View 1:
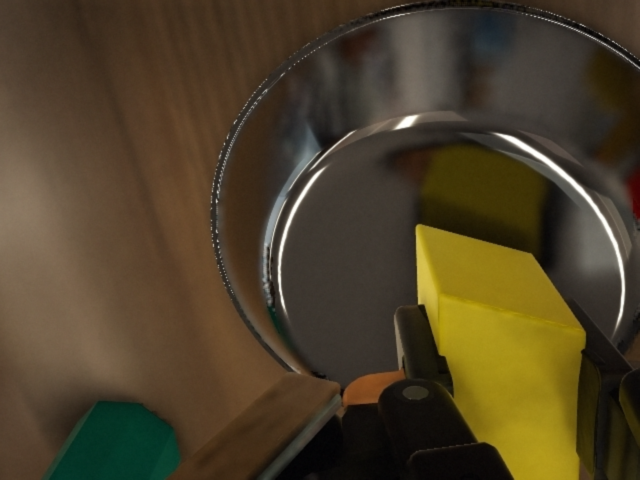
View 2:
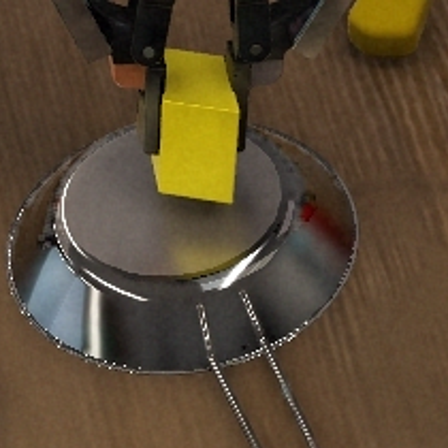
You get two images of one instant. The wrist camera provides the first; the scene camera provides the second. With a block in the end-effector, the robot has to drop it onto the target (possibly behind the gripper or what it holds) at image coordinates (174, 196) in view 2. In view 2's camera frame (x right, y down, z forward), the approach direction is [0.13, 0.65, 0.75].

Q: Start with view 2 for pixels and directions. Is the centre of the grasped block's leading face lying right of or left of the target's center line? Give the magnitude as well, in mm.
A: 7.0 mm right
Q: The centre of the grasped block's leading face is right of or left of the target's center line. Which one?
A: Right
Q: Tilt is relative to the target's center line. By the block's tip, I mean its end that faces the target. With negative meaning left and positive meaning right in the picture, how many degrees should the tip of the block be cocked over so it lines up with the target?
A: 9.9°
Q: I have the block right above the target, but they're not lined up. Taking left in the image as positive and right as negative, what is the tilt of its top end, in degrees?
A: -9.9°
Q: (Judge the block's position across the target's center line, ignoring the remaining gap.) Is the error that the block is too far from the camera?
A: Yes
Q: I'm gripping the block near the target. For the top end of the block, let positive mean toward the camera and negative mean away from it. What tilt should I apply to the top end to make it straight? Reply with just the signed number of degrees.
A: 10.5
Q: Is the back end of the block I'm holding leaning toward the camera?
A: No.
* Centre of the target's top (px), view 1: (446, 298)
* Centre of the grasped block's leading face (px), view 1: (474, 315)
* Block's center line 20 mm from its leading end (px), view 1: (490, 356)
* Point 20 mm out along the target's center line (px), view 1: (442, 347)
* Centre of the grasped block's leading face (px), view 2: (189, 170)
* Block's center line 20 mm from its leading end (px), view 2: (192, 125)
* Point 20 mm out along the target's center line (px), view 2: (168, 159)
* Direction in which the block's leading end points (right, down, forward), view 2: [-0.03, 0.79, 0.62]
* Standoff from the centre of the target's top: 10.3 mm
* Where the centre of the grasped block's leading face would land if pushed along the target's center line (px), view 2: (191, 189)
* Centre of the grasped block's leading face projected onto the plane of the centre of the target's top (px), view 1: (474, 291)
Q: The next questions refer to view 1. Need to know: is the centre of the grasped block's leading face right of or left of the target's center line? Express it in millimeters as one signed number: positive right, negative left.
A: 7.0
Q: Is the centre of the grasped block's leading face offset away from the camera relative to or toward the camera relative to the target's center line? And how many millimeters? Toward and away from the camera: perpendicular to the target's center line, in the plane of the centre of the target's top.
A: 2.5 mm toward
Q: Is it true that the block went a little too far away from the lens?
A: No
